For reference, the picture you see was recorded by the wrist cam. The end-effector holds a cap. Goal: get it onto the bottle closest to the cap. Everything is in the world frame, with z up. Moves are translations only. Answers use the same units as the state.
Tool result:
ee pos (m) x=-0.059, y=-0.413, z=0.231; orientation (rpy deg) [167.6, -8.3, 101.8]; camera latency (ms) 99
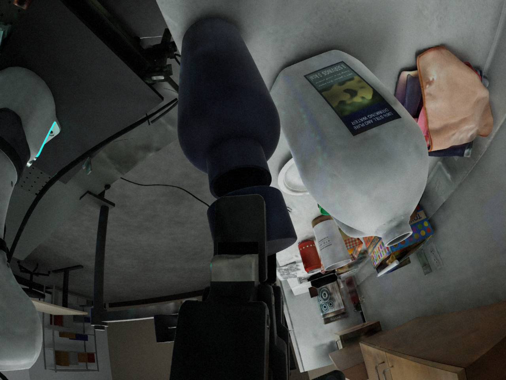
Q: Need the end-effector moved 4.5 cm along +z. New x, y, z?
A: x=-0.059, y=-0.413, z=0.276

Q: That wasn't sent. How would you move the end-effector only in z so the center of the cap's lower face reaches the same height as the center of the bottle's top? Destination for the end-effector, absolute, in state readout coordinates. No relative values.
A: x=-0.059, y=-0.413, z=0.218
